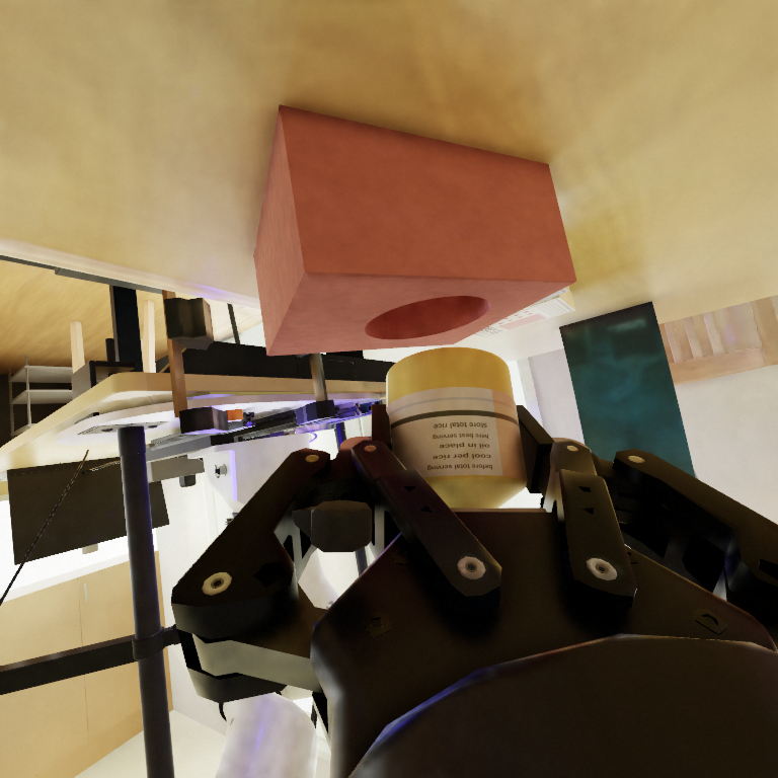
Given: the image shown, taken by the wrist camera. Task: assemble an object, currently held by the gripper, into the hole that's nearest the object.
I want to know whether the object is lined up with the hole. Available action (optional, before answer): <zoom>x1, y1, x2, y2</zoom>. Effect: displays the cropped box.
<zoom>220, 190, 570, 540</zoom>
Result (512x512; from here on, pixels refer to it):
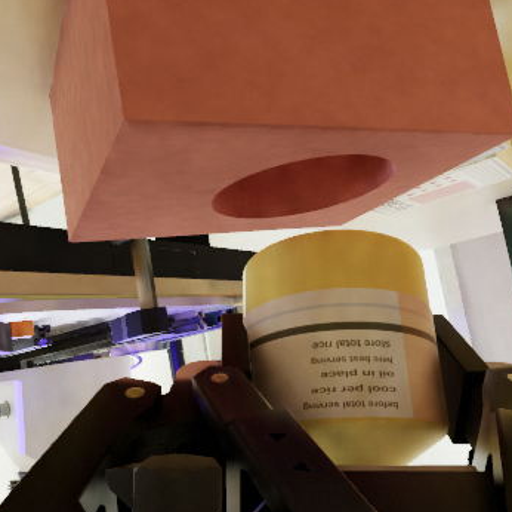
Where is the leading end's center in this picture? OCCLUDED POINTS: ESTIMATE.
(330, 266)
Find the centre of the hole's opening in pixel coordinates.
(302, 191)
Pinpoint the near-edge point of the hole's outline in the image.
(295, 161)
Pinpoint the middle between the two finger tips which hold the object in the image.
(329, 339)
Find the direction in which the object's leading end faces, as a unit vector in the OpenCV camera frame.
[-0.01, -0.92, 0.39]
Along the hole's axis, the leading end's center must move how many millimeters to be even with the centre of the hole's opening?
25.2 mm
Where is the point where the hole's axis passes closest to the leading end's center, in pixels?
(317, 268)
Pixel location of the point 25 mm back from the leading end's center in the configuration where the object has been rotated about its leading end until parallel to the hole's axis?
(345, 346)
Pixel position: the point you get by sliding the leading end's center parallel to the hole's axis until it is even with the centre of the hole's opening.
(315, 189)
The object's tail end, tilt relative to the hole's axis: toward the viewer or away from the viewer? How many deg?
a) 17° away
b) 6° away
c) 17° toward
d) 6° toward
c
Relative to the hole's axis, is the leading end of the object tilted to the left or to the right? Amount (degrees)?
Right, 6°
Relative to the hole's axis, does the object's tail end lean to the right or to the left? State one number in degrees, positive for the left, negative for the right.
6
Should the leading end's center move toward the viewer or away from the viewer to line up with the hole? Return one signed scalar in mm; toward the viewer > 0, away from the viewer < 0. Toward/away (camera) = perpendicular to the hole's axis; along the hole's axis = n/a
0.9
